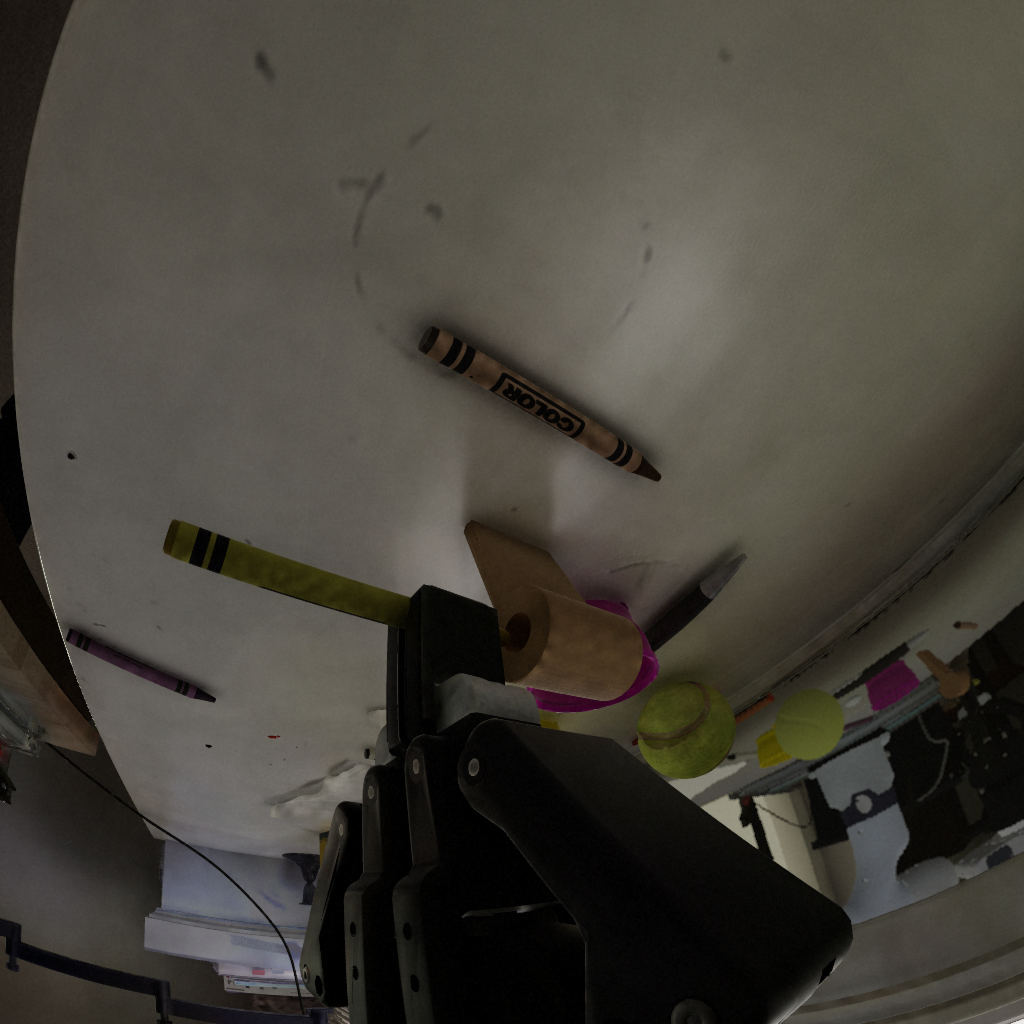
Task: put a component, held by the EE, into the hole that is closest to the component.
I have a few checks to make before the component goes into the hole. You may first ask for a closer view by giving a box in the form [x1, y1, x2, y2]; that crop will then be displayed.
[450, 600, 550, 700]
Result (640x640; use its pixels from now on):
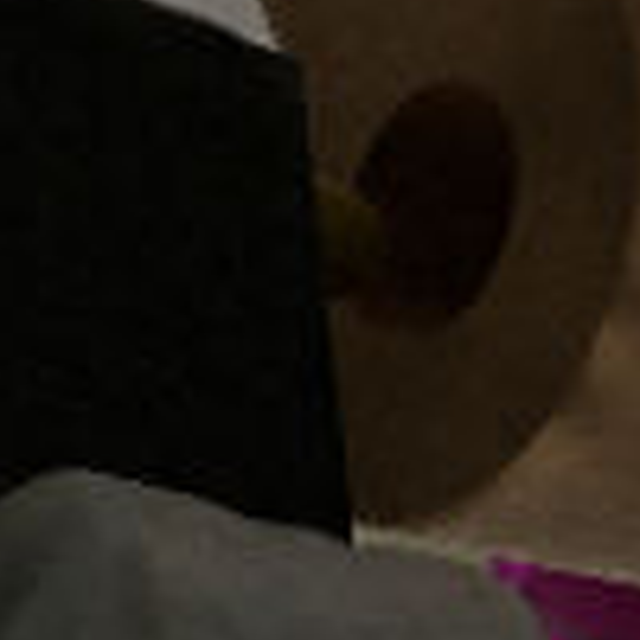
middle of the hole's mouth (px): (427, 210)
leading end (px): (358, 252)
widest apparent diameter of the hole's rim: 272 px
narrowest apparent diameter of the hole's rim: 161 px
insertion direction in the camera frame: [0.78, 0.35, 0.51]
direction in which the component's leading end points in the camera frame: [0.78, 0.33, 0.53]
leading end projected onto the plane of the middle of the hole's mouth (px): (376, 257)
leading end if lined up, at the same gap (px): (408, 205)
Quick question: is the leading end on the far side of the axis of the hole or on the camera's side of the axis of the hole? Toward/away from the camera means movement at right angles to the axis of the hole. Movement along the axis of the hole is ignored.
far side
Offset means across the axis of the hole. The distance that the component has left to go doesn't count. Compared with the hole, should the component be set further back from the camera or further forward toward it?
Further forward
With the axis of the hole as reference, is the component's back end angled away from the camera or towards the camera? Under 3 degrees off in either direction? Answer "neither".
neither
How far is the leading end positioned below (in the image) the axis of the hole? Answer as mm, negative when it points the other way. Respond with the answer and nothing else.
2.5
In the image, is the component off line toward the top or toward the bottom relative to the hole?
Toward the bottom
